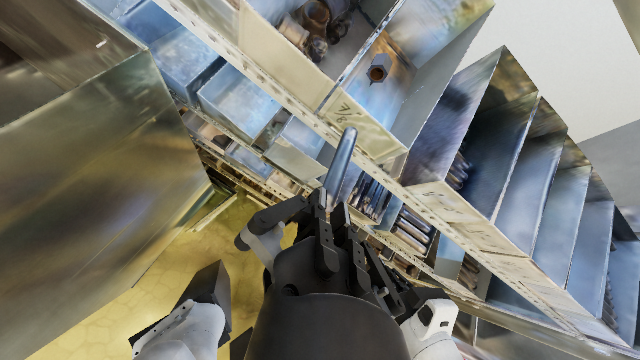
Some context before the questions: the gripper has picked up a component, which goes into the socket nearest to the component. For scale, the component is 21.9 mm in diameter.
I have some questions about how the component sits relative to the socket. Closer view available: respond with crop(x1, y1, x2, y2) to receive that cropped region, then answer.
crop(290, 30, 440, 180)
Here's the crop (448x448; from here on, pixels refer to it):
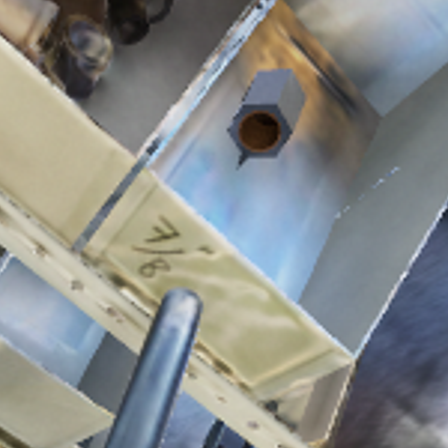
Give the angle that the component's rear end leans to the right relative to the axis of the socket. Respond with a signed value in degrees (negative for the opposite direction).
+3
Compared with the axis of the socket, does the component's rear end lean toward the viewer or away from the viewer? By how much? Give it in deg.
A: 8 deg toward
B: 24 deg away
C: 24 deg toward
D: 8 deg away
A
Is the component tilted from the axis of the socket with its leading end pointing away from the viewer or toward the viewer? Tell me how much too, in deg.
Away, 8 deg
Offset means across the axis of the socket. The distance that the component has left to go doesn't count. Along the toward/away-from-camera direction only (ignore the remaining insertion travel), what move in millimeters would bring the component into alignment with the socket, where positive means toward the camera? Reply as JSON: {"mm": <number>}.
{"mm": -5.5}
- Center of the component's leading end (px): [182, 303]
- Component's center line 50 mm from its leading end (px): [155, 380]
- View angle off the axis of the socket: 36 deg
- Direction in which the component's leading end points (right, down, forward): [0.32, -0.80, 0.50]
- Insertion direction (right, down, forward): [0.39, -0.84, 0.38]
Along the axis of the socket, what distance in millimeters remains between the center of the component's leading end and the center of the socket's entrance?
Hard to tell from this far: about 132 to 173 mm. A closer look would settle it.
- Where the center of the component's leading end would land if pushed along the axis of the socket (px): [261, 122]
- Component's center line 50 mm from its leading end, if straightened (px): [146, 386]
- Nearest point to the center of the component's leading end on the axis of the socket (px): [181, 311]
